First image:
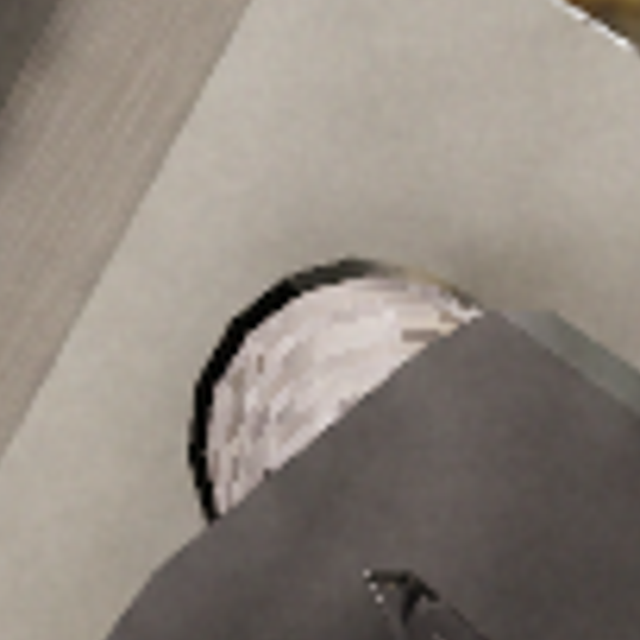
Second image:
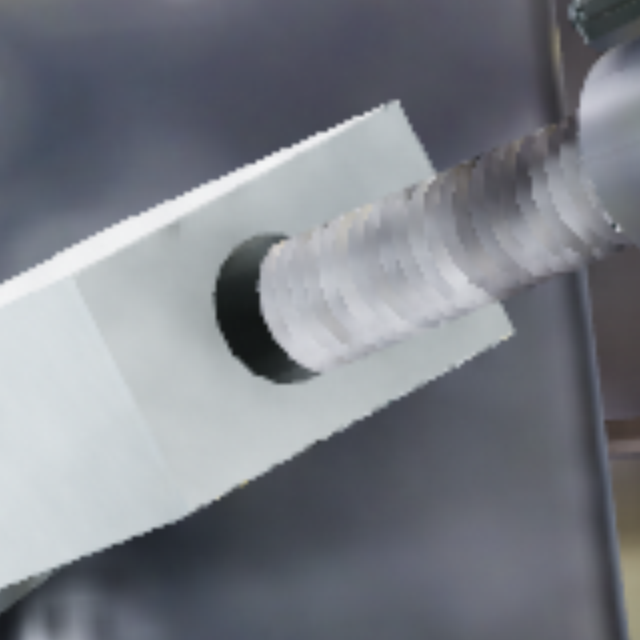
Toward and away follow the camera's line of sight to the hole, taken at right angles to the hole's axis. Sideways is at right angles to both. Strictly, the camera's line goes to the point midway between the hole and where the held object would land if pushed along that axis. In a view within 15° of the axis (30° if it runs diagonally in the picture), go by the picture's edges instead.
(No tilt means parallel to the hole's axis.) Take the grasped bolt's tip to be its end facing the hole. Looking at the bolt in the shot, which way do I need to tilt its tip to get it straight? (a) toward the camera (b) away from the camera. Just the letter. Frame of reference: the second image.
b
